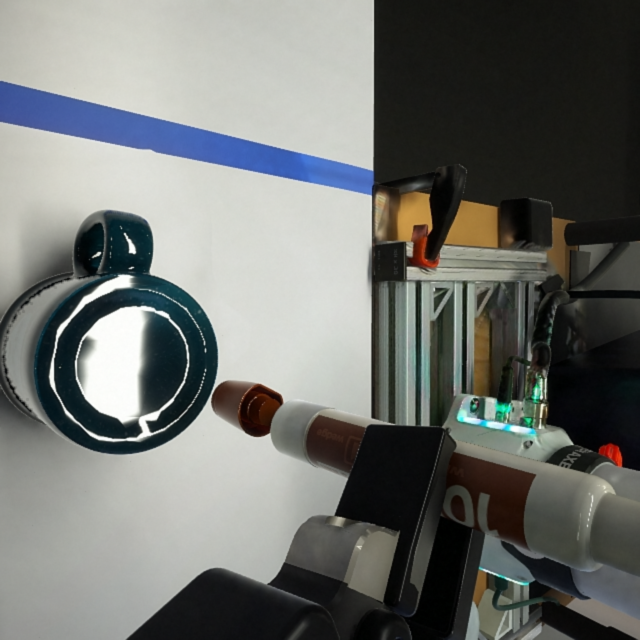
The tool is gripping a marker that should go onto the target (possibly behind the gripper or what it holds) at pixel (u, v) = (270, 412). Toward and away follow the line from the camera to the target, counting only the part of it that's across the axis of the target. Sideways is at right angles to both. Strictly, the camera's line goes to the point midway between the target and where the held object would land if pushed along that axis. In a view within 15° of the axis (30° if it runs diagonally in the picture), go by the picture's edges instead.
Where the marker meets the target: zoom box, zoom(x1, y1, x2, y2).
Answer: zoom(220, 370, 360, 510)
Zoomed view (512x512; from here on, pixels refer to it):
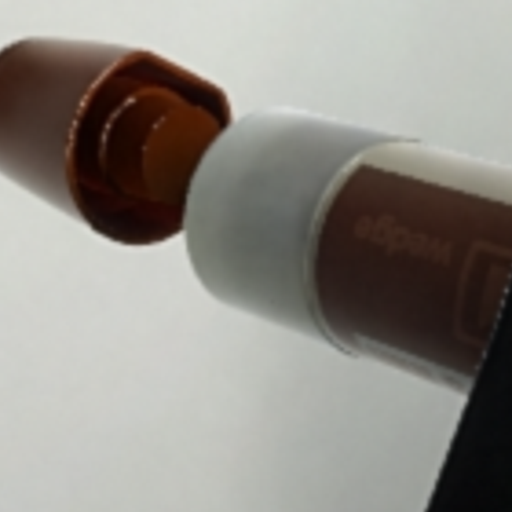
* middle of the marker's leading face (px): x=266, y=208
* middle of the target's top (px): x=184, y=156
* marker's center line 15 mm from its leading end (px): x=379, y=244
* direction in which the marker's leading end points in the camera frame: [-0.65, -0.04, 0.76]
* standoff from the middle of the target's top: 11 mm
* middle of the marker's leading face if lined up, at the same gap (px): x=259, y=179
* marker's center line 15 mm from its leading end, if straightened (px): x=377, y=245
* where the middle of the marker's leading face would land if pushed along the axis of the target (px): x=190, y=183

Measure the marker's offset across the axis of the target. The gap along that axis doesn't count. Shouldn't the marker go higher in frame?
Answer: Yes

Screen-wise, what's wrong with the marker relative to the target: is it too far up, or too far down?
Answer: It's too far down on the screen.

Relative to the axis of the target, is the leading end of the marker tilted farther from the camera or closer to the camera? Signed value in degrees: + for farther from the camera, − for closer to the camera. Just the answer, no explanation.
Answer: -1

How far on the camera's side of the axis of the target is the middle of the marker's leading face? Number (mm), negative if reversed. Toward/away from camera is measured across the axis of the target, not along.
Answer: -2
